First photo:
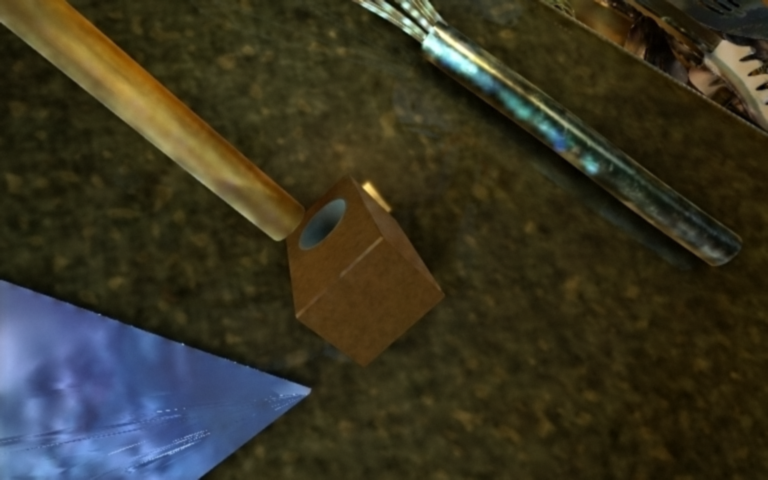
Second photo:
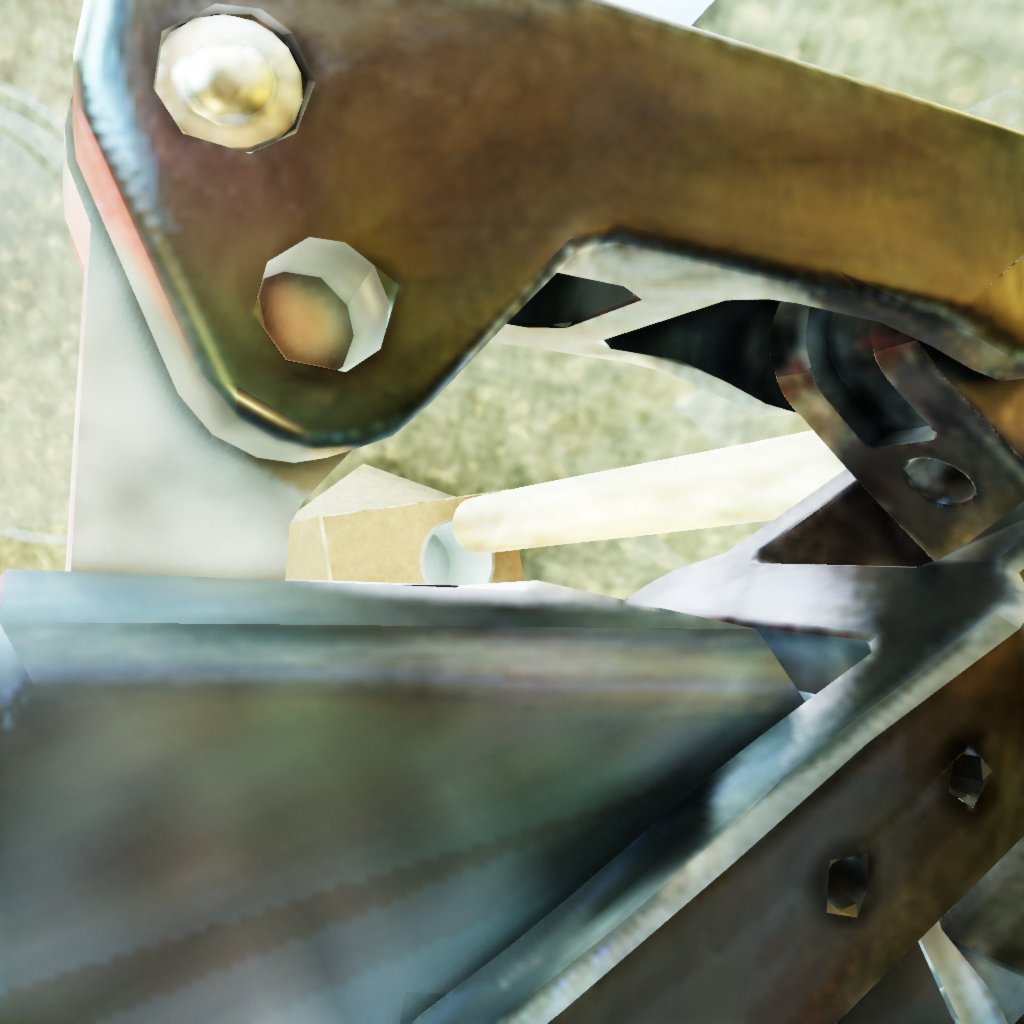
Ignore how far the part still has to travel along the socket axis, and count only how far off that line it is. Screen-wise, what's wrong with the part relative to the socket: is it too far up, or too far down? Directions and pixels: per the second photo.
It's too far up on the screen.

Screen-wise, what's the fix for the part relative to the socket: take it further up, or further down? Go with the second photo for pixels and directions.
Take it further down on the screen.

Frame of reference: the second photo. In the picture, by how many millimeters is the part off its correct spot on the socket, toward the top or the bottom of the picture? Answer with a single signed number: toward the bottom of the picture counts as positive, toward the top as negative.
-7 mm

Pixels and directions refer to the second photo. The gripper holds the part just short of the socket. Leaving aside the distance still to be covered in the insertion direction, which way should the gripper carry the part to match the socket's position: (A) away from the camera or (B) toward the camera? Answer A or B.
B

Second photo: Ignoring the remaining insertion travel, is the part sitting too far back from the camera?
Yes.

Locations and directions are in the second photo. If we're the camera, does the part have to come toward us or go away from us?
toward us
